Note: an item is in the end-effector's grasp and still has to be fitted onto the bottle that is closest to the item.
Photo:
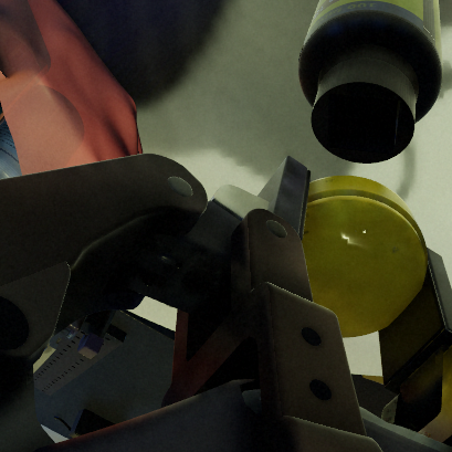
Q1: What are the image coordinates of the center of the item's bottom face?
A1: (343, 246)
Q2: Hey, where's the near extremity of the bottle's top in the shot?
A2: (369, 82)
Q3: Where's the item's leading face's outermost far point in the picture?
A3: (335, 309)
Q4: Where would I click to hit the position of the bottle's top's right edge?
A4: (414, 133)
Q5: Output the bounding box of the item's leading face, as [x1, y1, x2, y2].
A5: [266, 175, 419, 309]
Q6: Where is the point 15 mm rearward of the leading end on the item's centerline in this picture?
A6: (344, 275)
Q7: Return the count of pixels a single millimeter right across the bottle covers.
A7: 3.3
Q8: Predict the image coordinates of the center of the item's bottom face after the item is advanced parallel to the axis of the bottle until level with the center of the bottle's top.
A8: (359, 148)
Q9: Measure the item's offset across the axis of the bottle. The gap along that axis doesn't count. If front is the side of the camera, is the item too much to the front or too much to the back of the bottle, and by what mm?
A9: Too much to the back, 9.6 mm.
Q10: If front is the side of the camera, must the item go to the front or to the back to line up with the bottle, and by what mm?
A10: To the front, 9.6 mm.
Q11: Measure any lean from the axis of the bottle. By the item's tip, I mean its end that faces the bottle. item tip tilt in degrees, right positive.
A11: -6
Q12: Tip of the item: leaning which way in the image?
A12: Left
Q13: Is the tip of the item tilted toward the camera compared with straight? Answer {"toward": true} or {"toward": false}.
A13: {"toward": false}
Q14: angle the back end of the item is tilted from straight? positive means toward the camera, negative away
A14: +25°
